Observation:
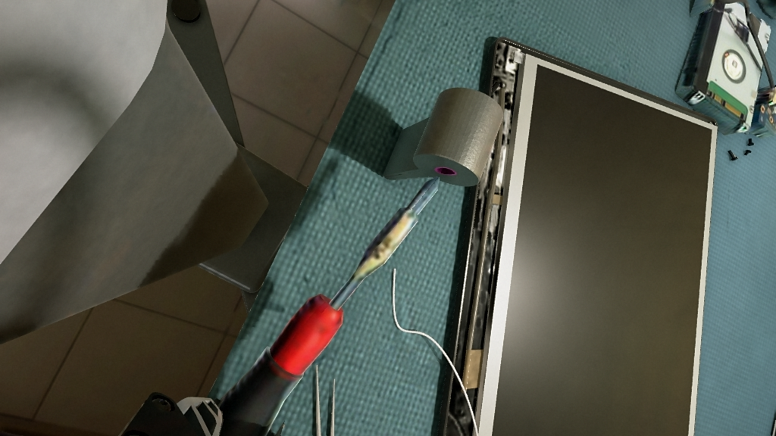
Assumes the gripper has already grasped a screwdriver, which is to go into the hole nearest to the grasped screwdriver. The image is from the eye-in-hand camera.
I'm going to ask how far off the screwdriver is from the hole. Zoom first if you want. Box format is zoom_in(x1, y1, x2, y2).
zoom_in(390, 140, 490, 240)
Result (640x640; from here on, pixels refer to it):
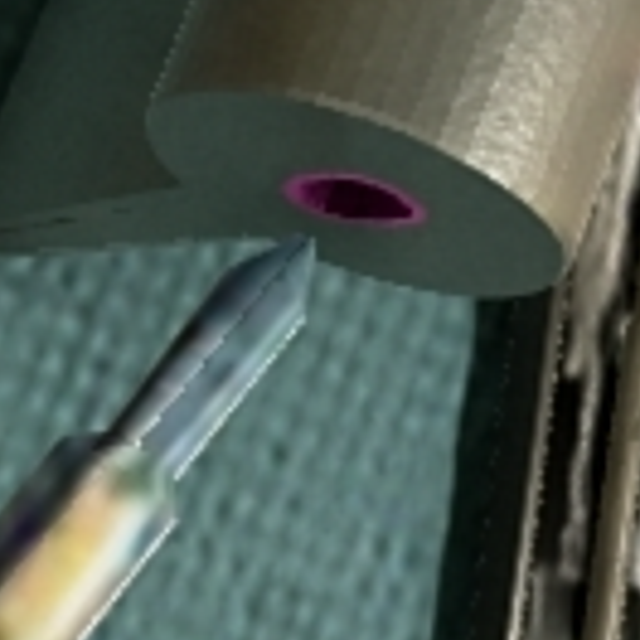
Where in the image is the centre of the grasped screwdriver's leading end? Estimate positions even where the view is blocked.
(306, 236)
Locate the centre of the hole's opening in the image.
(350, 200)
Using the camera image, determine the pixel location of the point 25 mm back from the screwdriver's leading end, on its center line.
(95, 522)
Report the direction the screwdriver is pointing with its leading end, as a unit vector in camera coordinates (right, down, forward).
[0.59, -0.80, 0.07]
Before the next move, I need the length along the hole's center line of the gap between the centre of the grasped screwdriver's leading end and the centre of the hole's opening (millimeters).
2.4 mm
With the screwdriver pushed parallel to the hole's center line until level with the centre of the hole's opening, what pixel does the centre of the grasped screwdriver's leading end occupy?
(317, 206)
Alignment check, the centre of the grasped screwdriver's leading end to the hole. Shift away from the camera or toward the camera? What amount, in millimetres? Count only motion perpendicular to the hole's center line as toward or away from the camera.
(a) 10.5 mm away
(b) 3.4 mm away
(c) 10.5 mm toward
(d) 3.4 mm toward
d
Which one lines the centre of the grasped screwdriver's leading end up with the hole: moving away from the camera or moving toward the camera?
Toward
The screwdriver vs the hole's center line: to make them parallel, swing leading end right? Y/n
No
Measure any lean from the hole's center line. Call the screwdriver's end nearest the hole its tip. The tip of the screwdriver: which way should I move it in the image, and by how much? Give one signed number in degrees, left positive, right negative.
14.5°
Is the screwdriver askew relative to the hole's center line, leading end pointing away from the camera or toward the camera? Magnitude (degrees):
Toward, 2.8 degrees
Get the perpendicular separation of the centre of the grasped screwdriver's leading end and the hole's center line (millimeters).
4.0 mm
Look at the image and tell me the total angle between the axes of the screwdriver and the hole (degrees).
14.8 degrees
